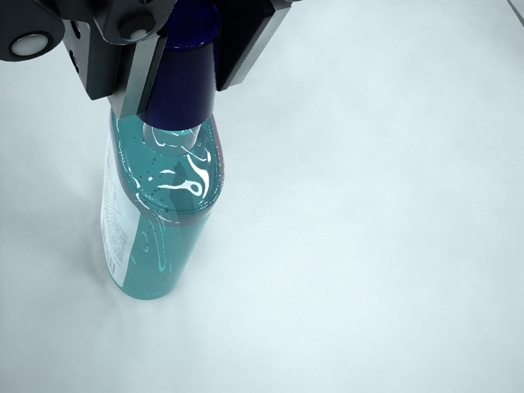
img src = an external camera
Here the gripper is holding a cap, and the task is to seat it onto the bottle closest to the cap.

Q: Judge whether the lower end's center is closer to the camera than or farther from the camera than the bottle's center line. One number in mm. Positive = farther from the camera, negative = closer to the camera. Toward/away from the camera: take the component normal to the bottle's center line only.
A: 2.0
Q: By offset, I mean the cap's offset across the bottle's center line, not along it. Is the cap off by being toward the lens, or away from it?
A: Away from the lens, 2.0 mm.
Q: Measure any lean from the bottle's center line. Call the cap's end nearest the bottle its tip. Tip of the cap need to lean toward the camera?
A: No
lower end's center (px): (173, 100)
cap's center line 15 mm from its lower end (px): (173, 56)
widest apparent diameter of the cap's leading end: 84 px
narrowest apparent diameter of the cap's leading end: 59 px
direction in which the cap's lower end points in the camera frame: [-0.12, 0.58, 0.80]
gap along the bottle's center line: 12.4 mm
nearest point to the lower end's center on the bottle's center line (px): (176, 107)
